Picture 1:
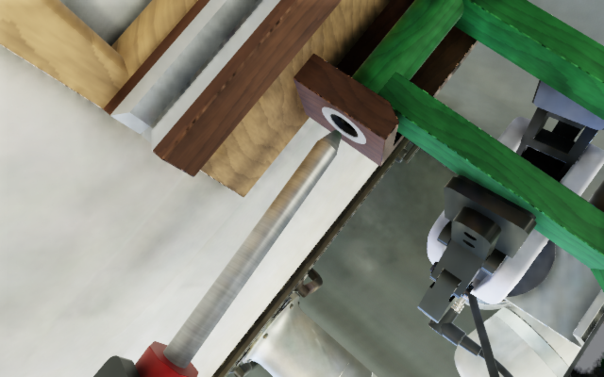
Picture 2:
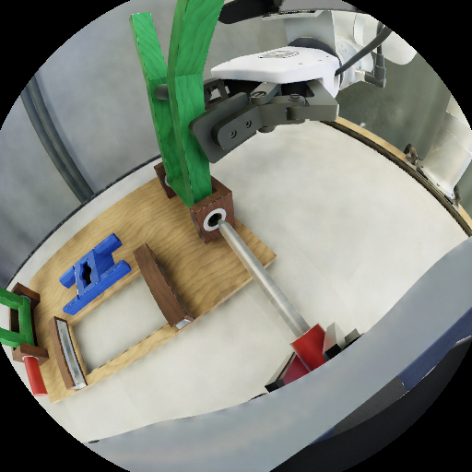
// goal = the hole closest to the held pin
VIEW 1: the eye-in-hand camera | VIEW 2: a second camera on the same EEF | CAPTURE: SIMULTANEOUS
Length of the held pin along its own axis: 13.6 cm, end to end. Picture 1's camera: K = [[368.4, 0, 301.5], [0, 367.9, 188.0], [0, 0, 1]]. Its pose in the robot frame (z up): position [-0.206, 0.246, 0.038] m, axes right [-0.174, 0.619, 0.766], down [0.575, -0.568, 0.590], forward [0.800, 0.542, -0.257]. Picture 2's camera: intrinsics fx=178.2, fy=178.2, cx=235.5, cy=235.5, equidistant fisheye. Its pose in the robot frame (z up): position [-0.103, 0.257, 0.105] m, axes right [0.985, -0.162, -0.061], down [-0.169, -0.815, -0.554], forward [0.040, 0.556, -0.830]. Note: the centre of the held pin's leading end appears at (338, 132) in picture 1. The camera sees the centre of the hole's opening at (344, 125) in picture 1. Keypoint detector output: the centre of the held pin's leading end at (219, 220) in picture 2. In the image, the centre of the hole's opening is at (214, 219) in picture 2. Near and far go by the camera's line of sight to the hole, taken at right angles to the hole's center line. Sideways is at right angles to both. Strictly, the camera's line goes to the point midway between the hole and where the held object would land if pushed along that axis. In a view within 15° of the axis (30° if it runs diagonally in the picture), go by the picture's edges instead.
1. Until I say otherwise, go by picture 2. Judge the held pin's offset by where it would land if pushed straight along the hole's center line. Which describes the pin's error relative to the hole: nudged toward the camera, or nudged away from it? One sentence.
It's nudged away from the camera.
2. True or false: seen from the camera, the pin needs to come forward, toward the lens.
True
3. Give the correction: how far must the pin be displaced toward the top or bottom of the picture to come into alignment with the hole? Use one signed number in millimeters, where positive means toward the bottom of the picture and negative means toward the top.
+2 mm
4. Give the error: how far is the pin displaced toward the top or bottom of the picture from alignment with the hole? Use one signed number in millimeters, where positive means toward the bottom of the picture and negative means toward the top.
-2 mm
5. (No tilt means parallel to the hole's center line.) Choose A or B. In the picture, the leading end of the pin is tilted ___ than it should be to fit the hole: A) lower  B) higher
B
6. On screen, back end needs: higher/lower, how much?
Higher, 6°
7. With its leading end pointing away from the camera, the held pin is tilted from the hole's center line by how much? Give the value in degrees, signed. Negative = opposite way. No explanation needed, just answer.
9
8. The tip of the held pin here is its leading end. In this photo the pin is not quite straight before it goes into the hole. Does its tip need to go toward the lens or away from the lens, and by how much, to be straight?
Toward the lens, 9°
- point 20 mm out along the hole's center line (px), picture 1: (310, 166)
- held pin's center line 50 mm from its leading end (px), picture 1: (261, 239)
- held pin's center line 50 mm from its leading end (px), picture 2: (256, 270)
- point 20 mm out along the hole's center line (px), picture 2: (231, 236)
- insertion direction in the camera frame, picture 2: [-0.63, -0.63, 0.45]
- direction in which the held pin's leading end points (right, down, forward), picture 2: [-0.50, -0.64, 0.58]
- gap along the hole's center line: 3 mm
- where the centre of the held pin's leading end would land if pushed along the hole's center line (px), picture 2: (217, 218)
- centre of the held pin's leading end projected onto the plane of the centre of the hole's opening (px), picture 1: (342, 126)
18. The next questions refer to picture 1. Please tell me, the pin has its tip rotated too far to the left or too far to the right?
Too far to the left.
